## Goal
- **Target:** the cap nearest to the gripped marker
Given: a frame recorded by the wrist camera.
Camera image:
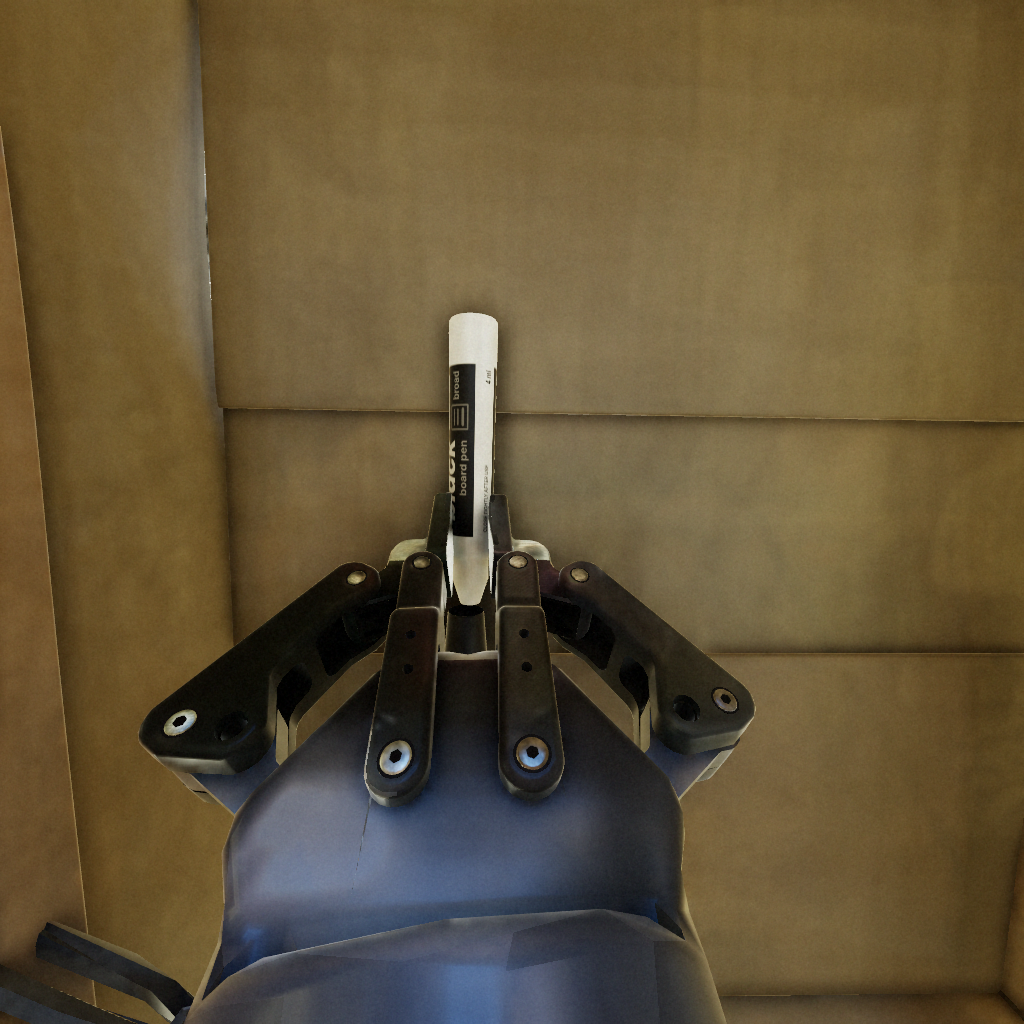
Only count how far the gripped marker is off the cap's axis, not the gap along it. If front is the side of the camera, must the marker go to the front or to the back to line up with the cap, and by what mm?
To the back, 2.4 mm.
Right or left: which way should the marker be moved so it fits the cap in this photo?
left
